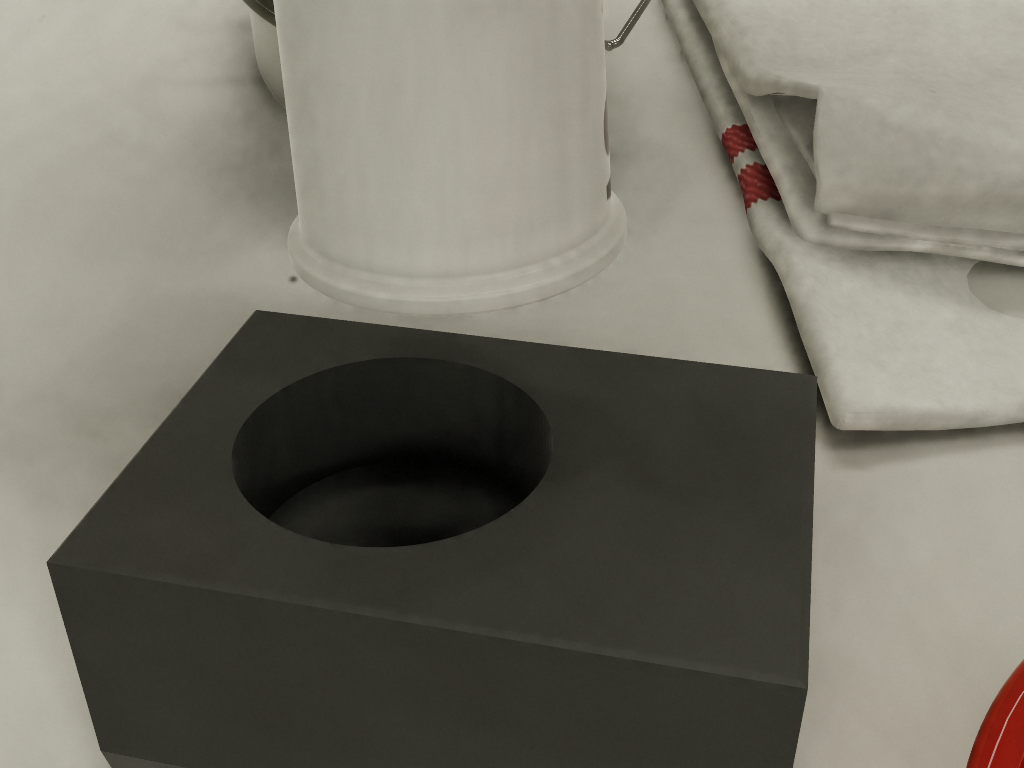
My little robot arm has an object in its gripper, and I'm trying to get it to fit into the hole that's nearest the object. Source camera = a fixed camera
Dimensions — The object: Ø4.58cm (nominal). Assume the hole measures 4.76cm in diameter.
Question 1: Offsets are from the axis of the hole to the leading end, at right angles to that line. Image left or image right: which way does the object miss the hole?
Image right
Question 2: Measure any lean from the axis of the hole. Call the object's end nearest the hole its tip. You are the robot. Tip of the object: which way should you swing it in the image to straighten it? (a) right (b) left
b
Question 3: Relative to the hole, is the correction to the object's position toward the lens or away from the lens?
Toward the lens
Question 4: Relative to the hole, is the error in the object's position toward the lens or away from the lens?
Away from the lens
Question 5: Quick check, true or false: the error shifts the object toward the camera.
False
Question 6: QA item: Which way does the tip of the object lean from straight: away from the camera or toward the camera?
The tip leans 2° toward the camera.
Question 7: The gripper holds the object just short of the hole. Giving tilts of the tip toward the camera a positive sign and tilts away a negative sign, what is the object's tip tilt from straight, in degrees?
+2°
